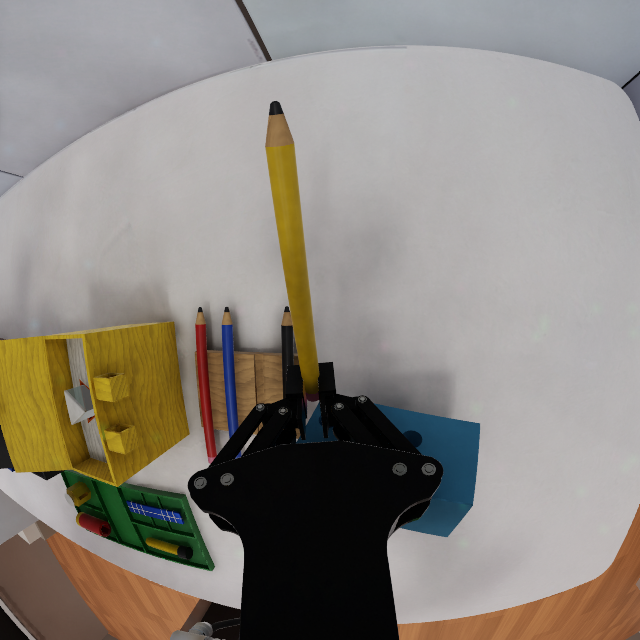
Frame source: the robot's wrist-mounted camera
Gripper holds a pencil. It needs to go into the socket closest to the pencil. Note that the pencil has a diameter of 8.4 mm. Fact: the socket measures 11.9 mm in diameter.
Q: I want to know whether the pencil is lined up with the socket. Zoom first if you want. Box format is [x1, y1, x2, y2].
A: [280, 320, 410, 450]
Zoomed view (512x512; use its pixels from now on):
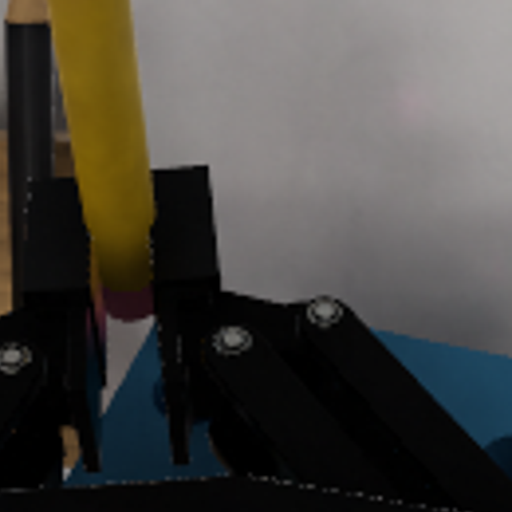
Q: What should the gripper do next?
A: Swing the pencil's back end 8° away from the camera, pivoting on its leading end. Shift the pencil 6.7 mm right and 3.5 mm away from the camera. Then push it straight in.
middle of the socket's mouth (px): (192, 392)
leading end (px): (132, 297)
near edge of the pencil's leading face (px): (134, 324)
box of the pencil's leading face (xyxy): [99, 271, 164, 324]
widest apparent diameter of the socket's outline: 82 px
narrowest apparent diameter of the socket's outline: 62 px
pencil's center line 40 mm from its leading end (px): (100, 77)
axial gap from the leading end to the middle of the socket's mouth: 25.2 mm
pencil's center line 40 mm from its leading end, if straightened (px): (98, 44)
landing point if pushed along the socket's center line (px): (148, 416)
